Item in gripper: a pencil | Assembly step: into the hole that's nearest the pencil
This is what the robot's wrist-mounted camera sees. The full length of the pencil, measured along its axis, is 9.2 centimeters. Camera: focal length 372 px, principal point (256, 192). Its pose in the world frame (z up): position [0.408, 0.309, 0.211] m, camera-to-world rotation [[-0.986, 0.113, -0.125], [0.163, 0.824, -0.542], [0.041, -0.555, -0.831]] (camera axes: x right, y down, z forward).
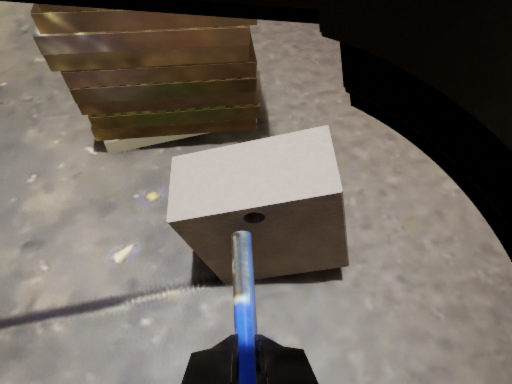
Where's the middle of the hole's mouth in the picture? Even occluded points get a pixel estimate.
(254, 217)

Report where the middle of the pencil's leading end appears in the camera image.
(241, 234)

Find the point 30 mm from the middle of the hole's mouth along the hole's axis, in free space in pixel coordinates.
(258, 288)

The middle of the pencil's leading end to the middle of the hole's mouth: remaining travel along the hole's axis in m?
0.0052 m

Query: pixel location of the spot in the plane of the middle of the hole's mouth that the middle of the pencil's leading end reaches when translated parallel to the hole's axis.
(240, 223)

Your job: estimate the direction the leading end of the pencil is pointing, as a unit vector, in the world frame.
[-0.10, -0.99, 0.05]

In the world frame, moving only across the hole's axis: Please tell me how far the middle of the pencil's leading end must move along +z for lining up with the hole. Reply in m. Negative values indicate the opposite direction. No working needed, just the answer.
0.0048

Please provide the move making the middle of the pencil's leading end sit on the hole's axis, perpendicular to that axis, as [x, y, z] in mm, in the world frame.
[-5.5, 0.6, 4.8]

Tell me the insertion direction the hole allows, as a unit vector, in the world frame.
[-0.11, -0.99, 0.00]

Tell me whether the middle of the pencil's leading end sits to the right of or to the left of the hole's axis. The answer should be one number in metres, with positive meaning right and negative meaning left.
-0.0057

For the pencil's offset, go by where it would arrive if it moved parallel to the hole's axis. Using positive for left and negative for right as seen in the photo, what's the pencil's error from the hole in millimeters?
+5.7 mm

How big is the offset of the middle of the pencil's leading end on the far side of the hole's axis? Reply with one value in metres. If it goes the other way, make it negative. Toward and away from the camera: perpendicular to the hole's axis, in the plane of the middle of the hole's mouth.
0.0046

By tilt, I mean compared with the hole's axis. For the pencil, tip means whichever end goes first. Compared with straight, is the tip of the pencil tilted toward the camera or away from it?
The tip is tilted 3° toward the camera.

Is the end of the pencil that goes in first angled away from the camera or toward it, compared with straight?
toward

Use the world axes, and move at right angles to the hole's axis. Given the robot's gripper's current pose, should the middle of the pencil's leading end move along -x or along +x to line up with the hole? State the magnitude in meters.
-x, 0.0055 m

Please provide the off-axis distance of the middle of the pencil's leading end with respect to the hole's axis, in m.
0.0073 m
